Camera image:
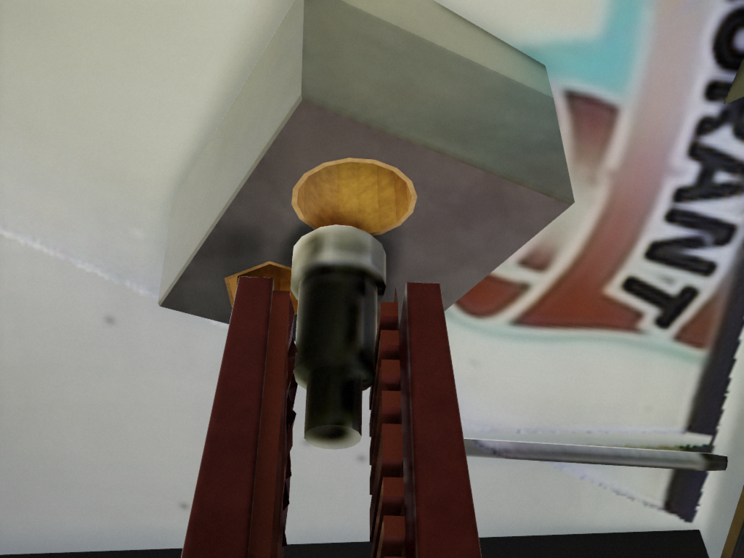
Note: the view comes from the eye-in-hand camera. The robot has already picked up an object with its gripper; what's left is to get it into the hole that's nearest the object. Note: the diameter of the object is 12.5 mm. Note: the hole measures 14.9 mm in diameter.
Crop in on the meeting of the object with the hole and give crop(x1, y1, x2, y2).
crop(160, 110, 600, 550)
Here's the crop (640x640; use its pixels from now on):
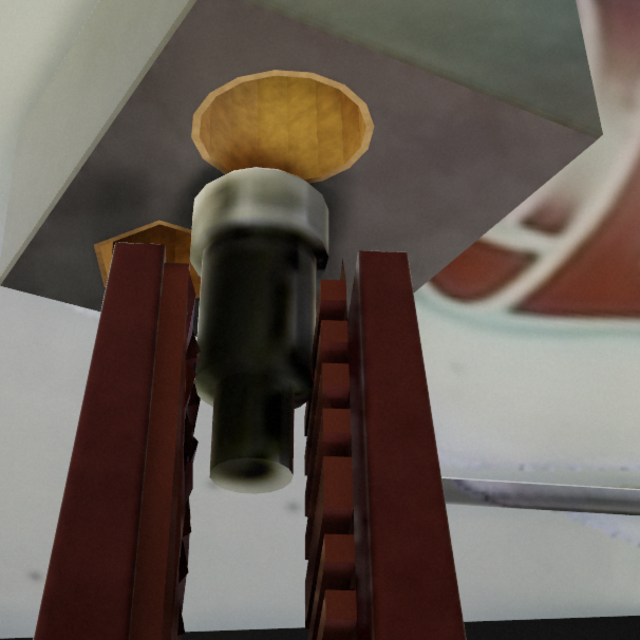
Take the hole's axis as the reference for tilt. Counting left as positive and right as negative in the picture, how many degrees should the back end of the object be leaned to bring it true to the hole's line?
-2°
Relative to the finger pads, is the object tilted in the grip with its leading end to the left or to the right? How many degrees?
0°
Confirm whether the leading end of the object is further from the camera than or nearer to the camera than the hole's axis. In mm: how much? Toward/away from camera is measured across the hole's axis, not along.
6.9 mm further
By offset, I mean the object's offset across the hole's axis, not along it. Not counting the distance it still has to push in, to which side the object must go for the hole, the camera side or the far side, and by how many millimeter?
To the camera side, 6.9 mm.
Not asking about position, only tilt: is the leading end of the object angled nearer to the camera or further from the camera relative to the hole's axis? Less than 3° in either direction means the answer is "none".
none
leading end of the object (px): (260, 203)
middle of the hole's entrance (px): (282, 132)
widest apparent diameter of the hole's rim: 167 px
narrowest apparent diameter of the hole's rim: 106 px
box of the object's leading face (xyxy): [194, 160, 327, 242]
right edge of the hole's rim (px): (366, 131)
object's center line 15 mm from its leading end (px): (256, 340)
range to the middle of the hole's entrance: 11.3 cm
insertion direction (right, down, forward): [-0.03, -0.83, 0.56]
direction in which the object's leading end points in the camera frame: [0.01, -0.81, 0.58]
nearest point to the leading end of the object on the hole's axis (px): (282, 157)
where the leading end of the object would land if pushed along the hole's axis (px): (260, 178)
